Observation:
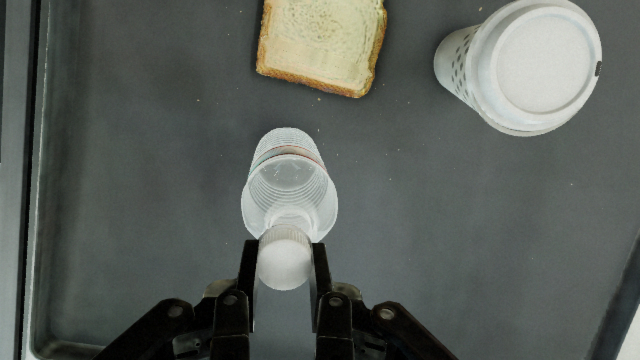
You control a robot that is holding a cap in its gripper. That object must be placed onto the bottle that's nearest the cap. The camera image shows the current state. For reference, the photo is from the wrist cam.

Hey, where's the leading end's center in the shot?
(284, 249)
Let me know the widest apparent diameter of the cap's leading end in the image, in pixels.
57
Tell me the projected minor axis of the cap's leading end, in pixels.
51
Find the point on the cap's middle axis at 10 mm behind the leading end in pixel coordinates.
(284, 259)
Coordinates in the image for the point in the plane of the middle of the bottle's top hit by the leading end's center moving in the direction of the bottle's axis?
(284, 237)
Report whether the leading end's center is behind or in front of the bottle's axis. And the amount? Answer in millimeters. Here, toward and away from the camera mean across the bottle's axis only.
2 mm behind
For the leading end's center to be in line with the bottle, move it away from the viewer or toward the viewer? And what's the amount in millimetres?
2 mm toward
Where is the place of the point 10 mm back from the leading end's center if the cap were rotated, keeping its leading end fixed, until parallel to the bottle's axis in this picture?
(284, 258)
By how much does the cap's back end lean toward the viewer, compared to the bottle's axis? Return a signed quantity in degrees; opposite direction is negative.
-2
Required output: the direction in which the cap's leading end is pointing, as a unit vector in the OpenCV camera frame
[-0.09, -0.29, 0.95]
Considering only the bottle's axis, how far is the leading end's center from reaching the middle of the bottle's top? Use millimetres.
15 mm
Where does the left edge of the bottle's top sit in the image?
(269, 234)
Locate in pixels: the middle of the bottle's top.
(290, 233)
